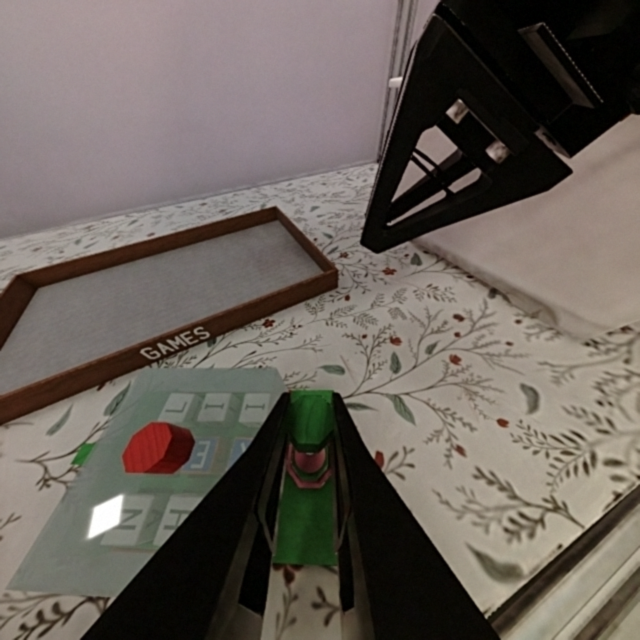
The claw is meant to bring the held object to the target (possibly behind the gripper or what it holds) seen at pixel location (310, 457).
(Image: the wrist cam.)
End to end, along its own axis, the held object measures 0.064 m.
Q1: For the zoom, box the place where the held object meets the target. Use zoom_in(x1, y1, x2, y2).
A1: zoom_in(240, 410, 360, 530)
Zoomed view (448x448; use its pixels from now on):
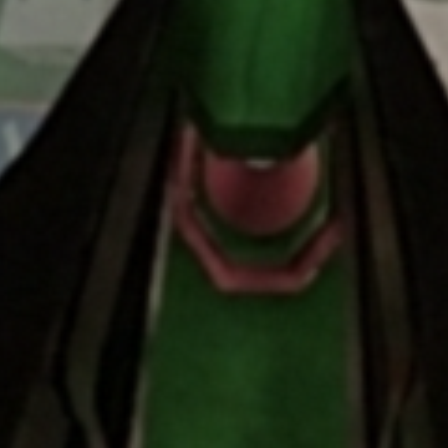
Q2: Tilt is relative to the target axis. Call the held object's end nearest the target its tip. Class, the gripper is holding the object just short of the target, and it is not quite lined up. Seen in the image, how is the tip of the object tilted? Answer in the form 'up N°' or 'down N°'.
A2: down 11°
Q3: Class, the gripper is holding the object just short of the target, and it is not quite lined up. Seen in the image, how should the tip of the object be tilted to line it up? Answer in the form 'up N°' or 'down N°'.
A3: up 11°
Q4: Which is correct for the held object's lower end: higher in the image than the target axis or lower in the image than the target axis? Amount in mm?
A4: 1.9 mm lower
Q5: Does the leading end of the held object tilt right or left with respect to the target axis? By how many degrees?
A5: 5° left
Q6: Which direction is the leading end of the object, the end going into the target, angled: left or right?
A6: left
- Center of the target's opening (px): (263, 177)
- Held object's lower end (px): (261, 187)
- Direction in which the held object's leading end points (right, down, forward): [-0.03, 0.76, 0.64]
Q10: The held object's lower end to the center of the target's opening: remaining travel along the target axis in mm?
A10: Unclear when looking along the axis: probably 0 to 10 mm. A side view would help.
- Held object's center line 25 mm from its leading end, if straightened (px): (245, 176)
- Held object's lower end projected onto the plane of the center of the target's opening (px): (265, 190)
